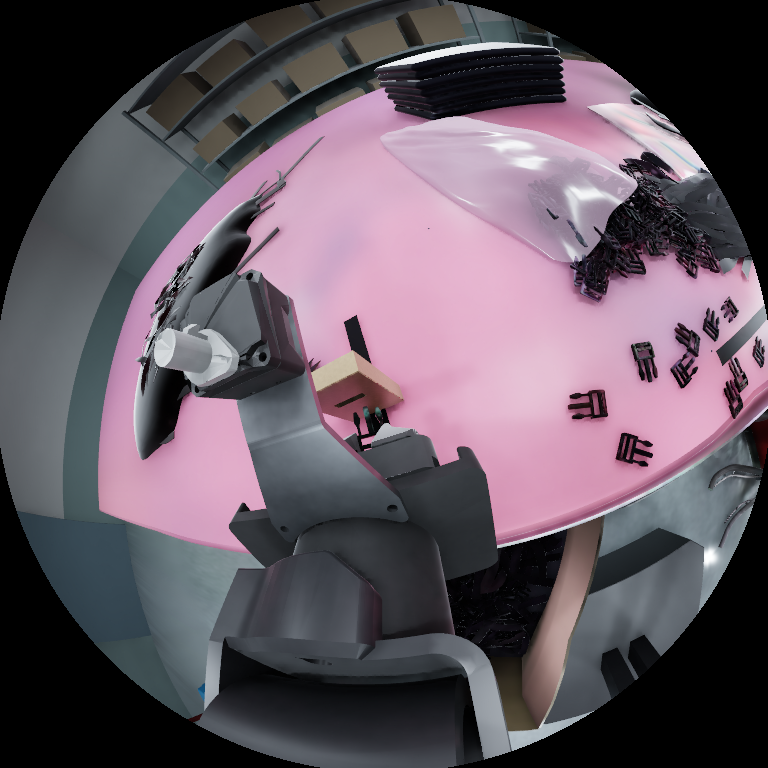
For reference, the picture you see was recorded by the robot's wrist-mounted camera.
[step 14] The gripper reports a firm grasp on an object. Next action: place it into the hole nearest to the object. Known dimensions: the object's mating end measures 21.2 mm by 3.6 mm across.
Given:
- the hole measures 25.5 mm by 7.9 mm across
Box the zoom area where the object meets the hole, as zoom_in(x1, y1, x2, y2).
zoom_in(300, 350, 410, 460)
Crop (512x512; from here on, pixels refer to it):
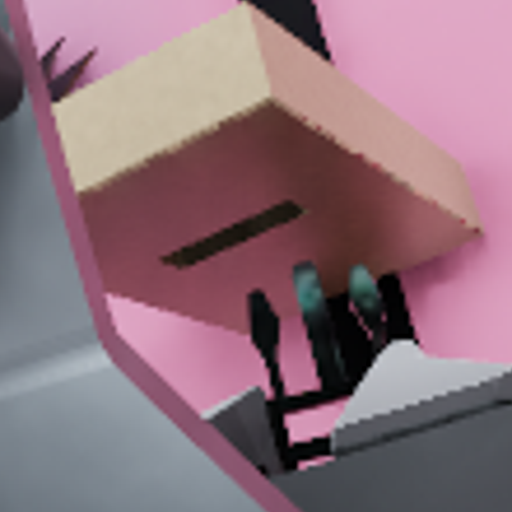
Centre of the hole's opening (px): [233, 235]
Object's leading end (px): [302, 265]
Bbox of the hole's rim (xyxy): [156, 199, 311, 269]
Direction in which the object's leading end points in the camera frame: [-0.26, -0.88, 0.39]
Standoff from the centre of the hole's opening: 8.9 mm
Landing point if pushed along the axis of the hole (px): [288, 214]
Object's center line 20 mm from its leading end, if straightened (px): [335, 384]
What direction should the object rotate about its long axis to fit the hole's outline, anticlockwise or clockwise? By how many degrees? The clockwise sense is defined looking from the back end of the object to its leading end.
Anticlockwise, 24°
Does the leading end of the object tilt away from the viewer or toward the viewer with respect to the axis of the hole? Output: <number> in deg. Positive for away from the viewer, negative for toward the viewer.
0
